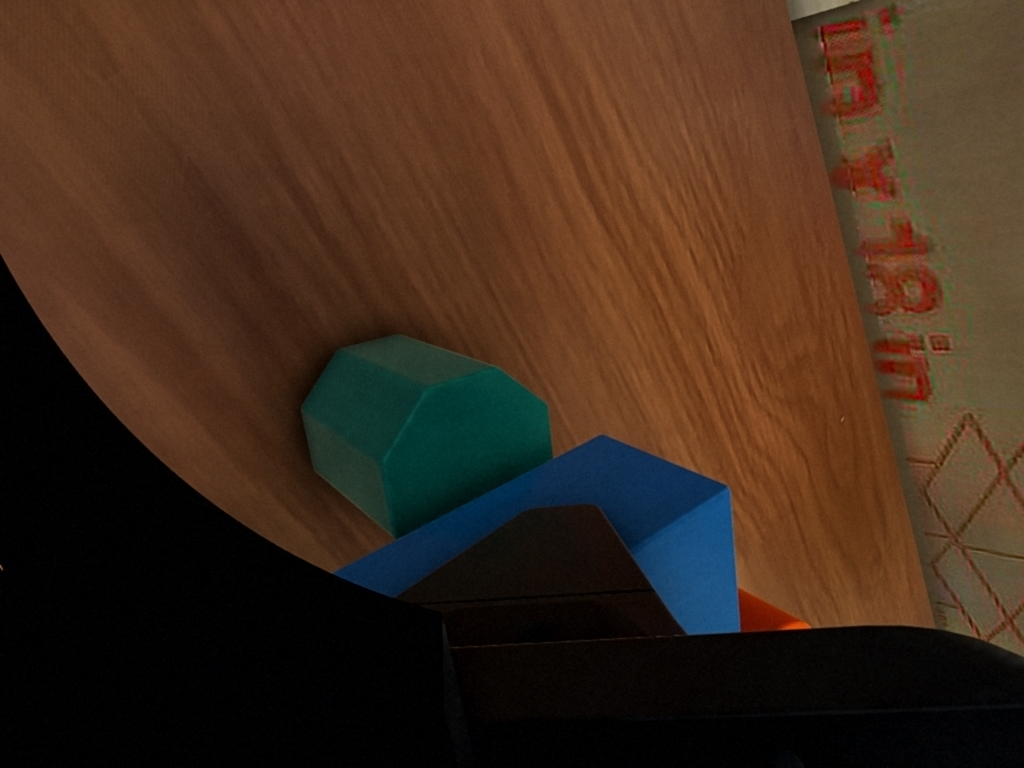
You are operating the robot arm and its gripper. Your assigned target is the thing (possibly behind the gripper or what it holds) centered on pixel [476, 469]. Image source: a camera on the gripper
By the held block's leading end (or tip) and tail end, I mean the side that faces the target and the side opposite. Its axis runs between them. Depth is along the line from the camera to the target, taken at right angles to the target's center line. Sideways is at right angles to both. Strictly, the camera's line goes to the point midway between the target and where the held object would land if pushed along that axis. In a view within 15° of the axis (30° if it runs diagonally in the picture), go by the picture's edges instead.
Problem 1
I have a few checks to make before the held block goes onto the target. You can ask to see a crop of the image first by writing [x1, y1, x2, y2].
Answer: [270, 248, 790, 768]
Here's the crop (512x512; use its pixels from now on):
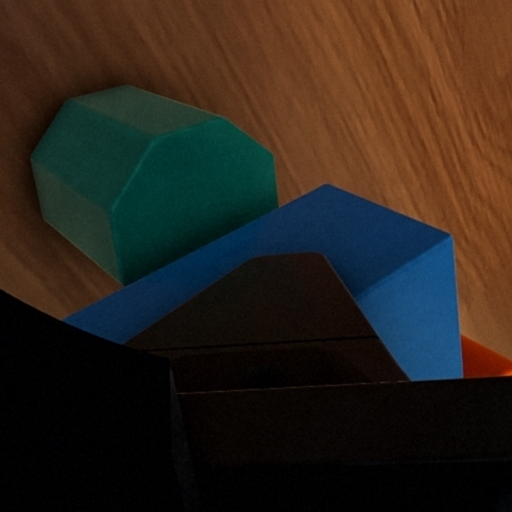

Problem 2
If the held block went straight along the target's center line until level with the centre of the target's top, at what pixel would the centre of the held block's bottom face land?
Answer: (173, 294)

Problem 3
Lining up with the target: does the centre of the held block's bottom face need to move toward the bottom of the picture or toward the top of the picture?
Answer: up

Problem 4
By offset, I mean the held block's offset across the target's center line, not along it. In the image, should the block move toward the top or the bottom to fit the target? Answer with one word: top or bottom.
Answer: top

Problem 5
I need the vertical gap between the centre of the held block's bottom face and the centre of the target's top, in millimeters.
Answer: 11.5 mm

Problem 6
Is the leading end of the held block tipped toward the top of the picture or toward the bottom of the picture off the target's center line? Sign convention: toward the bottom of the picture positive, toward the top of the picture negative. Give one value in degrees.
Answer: -1

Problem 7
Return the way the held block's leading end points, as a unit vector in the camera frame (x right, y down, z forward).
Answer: [-0.57, -0.22, 0.79]

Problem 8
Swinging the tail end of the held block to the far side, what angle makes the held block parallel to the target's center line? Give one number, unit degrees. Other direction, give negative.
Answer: -1

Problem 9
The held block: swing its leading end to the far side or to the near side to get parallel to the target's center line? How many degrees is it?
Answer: far side, 1°

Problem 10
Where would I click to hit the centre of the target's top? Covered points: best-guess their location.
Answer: (203, 218)

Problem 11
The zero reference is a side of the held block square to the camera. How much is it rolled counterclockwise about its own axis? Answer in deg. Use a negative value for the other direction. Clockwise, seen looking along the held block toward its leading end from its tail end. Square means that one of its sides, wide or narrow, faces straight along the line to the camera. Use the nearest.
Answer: -31

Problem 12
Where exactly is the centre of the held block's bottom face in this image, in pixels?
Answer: (207, 320)
